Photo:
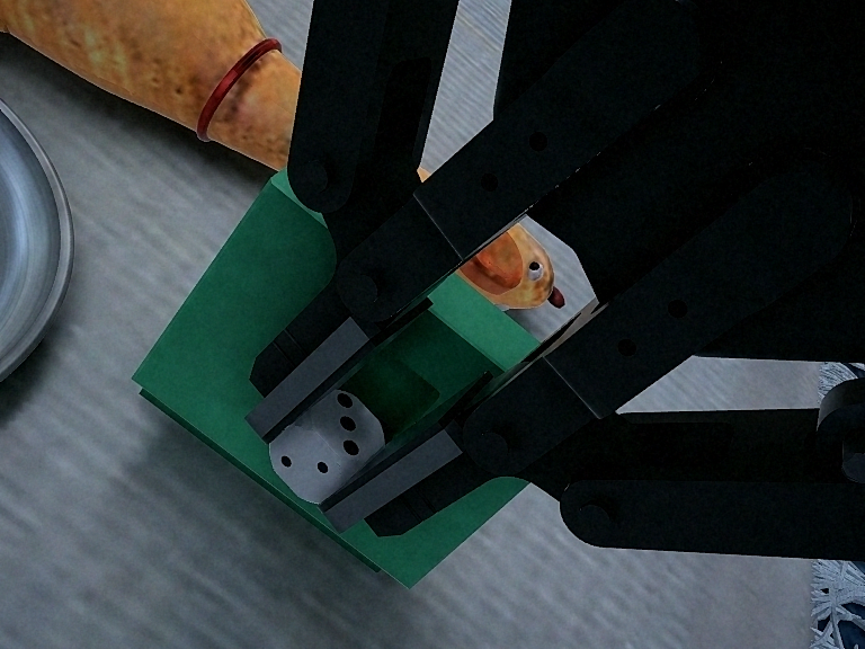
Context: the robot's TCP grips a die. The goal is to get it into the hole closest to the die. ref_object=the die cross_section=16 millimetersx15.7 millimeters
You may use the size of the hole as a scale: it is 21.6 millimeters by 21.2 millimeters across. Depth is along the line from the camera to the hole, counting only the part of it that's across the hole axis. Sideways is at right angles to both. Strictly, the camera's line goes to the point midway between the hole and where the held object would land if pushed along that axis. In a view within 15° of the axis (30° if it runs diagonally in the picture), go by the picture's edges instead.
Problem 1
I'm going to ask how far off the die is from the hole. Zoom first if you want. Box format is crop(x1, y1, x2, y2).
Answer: crop(220, 210, 530, 520)
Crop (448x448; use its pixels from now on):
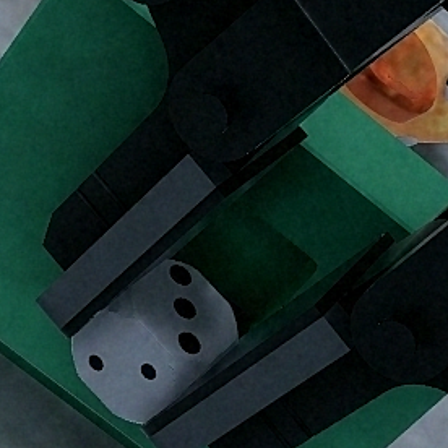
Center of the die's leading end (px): [186, 315]
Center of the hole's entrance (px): [221, 265]
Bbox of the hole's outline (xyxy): [125, 172, 321, 352]
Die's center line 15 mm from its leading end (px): [126, 363]
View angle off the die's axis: 42.1°
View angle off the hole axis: 34.2°
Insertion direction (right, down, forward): [0.21, -0.42, 0.88]
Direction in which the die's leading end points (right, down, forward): [0.45, -0.32, 0.83]
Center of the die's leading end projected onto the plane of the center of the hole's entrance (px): [205, 282]
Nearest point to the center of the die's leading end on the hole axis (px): [203, 298]
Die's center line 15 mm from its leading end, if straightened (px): [153, 376]
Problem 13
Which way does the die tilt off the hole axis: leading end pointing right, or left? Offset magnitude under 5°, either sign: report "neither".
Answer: Right
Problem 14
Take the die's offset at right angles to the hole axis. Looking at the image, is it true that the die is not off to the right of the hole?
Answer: Yes
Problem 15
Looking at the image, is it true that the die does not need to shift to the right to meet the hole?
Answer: No
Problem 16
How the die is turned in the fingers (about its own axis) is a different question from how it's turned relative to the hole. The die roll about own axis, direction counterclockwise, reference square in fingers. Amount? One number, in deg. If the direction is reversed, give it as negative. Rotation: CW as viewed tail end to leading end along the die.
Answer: 6.8
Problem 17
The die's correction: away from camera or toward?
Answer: Toward the camera.
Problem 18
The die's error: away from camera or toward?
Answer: Away from the camera.
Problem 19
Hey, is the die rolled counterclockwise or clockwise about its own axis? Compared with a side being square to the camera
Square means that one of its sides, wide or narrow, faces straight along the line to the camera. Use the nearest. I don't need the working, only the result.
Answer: Counterclockwise
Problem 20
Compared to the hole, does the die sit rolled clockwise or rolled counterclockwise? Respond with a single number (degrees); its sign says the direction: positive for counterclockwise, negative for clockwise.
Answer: 0.3
